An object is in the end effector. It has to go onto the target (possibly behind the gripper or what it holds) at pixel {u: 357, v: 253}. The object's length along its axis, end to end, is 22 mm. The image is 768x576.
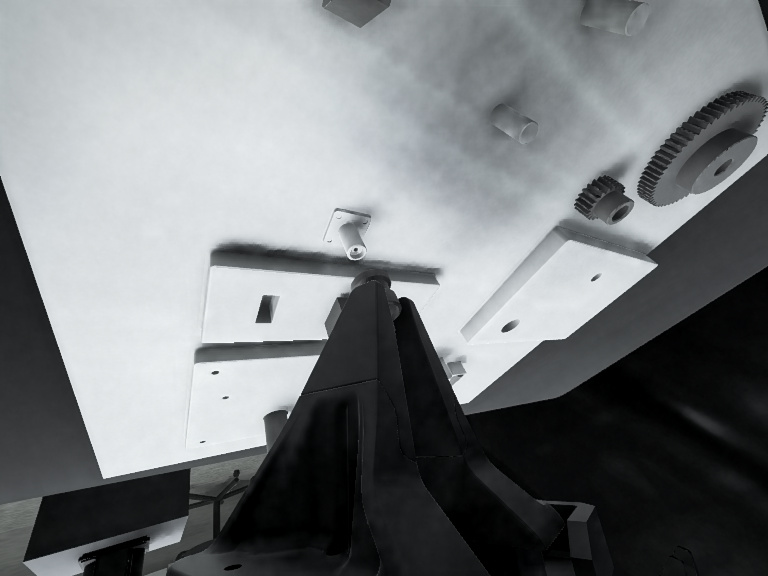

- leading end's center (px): (369, 282)
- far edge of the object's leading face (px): (374, 294)
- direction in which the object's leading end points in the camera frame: [-0.33, -0.72, 0.61]
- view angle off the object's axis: 51 degrees
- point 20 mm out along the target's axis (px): (373, 288)

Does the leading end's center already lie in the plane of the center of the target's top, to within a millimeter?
no
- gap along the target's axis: 18.5 mm
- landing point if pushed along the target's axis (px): (355, 250)
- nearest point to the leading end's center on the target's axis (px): (371, 285)

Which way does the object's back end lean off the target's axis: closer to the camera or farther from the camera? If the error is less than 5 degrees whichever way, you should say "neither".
neither

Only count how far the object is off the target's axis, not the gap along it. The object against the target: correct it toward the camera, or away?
away

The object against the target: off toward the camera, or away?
toward the camera

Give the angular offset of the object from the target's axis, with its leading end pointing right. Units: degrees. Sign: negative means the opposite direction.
1

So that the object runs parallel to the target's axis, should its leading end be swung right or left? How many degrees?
left, 1 degree
